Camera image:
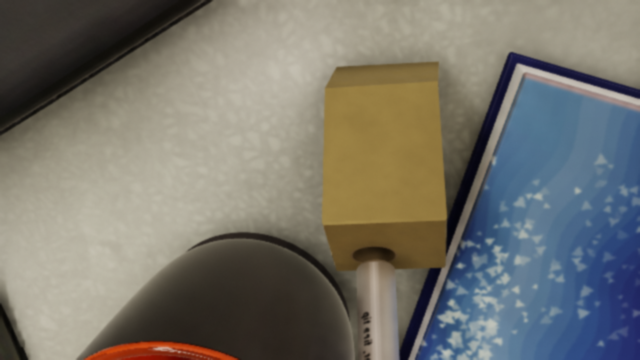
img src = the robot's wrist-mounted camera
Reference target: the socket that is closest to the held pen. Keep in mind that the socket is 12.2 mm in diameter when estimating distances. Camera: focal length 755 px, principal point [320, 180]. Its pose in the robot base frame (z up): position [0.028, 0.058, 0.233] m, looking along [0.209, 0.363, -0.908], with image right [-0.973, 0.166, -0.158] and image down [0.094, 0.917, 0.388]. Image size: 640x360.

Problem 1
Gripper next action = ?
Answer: Tilt the held pen's back end 6.1 degrees further from the camera, pivoting on its leading end. Then guide it straight in.
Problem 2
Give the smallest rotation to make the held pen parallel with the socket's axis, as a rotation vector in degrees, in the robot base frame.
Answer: [-6, 2, -1]
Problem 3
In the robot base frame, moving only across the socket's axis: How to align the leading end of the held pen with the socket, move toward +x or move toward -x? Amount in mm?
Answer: 0 mm
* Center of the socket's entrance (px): [373, 255]
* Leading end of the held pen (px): [375, 267]
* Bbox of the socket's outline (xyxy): [352, 246, 395, 263]
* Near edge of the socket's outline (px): [373, 246]
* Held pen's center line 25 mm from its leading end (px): [378, 351]
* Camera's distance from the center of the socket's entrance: 21.6 cm
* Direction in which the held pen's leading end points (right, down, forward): [0.01, -0.82, 0.58]
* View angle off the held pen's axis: 61.5 degrees
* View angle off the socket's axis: 66.7 degrees
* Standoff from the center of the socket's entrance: 3 mm
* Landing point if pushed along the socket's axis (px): [375, 255]
